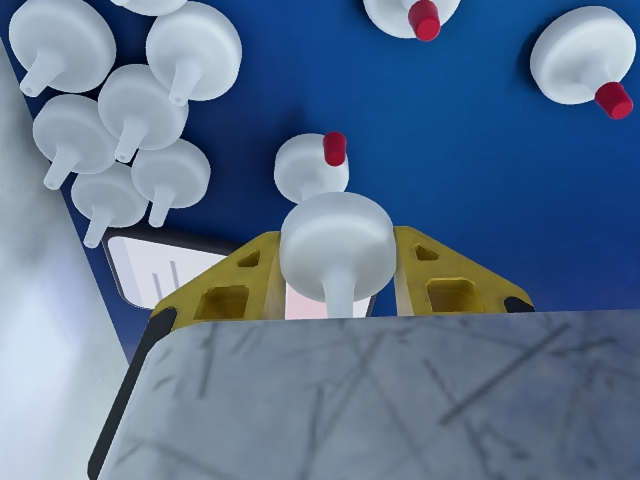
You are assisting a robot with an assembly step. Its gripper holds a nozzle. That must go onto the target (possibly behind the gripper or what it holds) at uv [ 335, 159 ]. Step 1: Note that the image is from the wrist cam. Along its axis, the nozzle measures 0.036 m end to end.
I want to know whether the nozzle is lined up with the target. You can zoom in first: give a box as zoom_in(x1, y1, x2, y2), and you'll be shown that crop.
zoom_in(150, 70, 440, 360)
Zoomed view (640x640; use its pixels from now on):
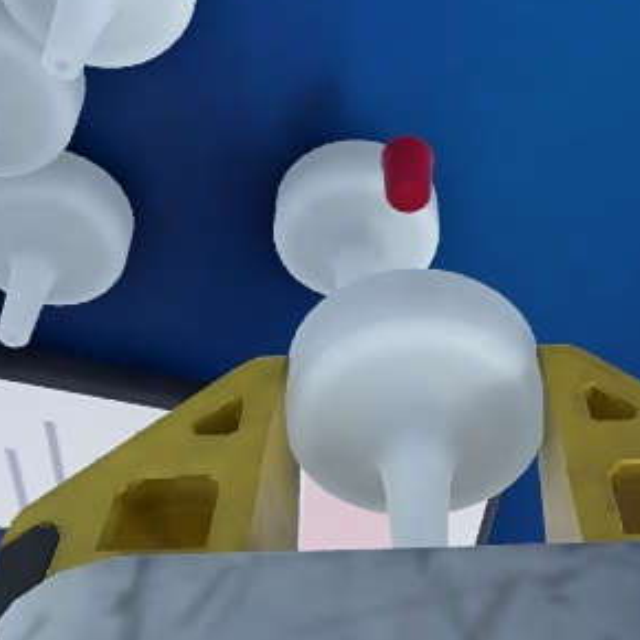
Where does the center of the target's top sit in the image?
(408, 198)
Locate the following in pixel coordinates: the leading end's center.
(413, 371)
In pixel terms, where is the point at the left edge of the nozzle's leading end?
(288, 376)
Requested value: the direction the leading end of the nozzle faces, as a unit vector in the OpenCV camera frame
[0.00, -0.63, 0.77]
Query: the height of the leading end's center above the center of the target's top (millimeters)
37.9 mm
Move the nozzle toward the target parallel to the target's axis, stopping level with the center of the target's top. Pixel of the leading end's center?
(407, 190)
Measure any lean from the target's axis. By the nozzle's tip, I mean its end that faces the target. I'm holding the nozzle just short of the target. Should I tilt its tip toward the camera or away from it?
Toward the camera.
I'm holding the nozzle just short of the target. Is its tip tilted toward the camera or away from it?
Away from the camera.
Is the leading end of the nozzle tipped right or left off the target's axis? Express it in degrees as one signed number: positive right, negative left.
0
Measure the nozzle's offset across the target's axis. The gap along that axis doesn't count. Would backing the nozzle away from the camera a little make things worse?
No
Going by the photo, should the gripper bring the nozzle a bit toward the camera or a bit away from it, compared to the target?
A bit away from the camera, 1.5 mm.
